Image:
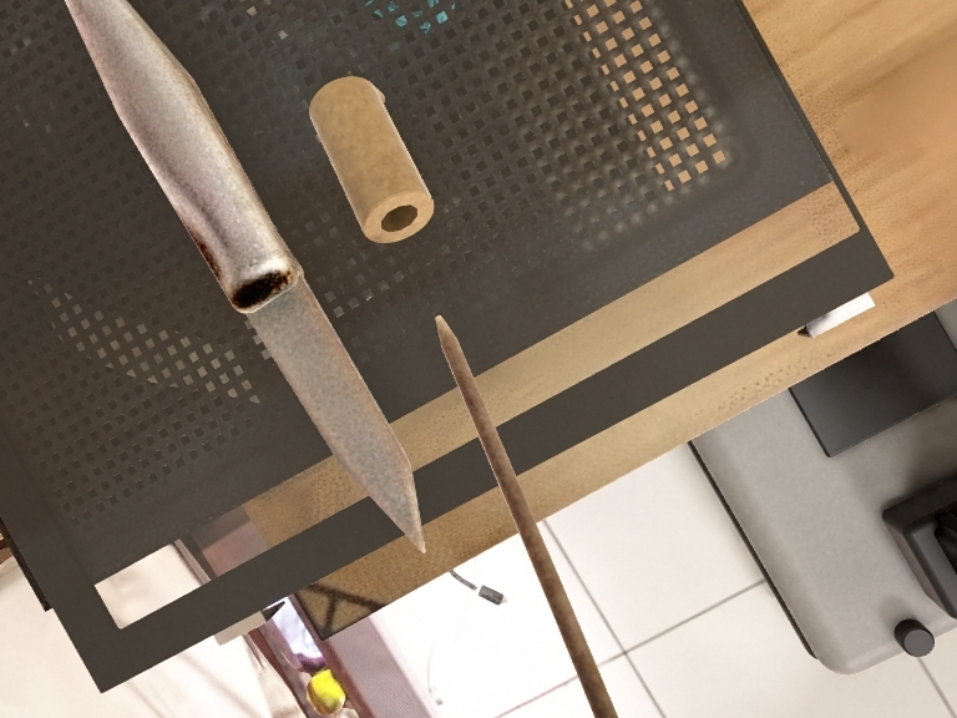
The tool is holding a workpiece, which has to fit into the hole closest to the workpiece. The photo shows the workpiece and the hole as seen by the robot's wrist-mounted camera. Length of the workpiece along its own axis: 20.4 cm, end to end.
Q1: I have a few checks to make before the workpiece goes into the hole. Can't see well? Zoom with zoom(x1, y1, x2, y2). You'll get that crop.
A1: zoom(270, 130, 540, 400)
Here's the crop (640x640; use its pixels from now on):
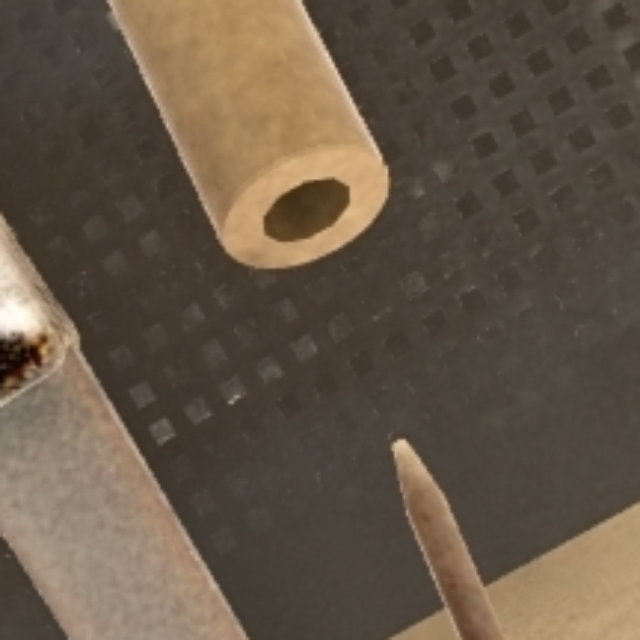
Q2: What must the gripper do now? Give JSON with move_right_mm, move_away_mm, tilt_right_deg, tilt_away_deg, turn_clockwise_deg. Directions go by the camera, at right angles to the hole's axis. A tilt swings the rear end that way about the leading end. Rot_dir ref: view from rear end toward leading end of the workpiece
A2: {"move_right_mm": 2.0, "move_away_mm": -7.6, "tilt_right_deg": 3, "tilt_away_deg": 9, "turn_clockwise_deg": 0}
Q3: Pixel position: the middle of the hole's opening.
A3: [306, 210]
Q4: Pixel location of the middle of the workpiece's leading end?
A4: [399, 444]
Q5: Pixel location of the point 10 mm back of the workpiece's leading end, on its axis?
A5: [431, 519]
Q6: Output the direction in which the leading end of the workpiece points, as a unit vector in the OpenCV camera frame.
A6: [-0.34, -0.79, 0.51]
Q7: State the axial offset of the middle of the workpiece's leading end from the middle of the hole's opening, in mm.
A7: 26
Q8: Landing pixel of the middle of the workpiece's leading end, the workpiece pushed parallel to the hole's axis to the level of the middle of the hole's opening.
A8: [306, 254]
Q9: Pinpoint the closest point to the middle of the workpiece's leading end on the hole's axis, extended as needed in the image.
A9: [403, 406]
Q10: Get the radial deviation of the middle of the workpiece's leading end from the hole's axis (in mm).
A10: 8
